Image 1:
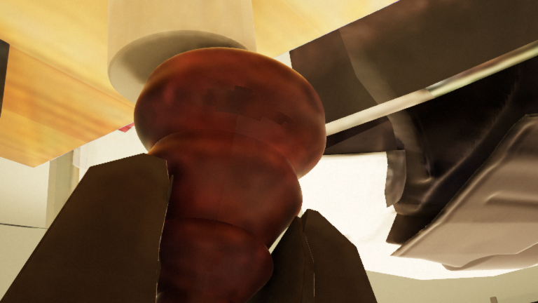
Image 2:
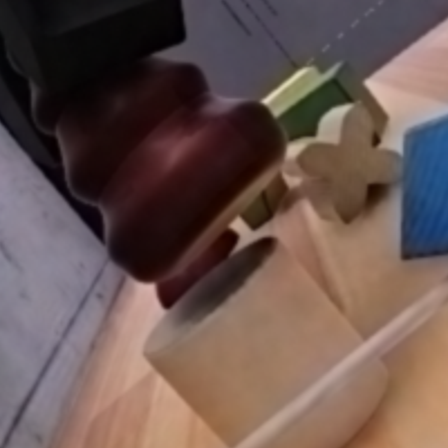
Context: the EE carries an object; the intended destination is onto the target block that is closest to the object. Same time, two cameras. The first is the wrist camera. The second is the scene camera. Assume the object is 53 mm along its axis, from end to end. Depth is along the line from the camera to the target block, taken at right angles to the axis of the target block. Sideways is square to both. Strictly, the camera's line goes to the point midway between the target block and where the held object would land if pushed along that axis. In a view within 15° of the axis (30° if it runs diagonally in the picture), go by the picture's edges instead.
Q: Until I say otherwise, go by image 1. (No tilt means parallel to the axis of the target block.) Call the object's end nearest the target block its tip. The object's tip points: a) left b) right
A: b
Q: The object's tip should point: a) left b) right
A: a
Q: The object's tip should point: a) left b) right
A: a
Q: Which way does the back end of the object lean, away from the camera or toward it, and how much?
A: Toward the camera, 6 degrees.
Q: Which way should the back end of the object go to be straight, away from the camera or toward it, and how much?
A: Away from the camera, 6 degrees.
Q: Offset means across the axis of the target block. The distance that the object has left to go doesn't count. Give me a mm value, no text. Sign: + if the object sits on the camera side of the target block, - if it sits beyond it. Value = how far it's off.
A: 4
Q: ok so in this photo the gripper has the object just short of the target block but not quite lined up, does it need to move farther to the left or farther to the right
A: farther to the left
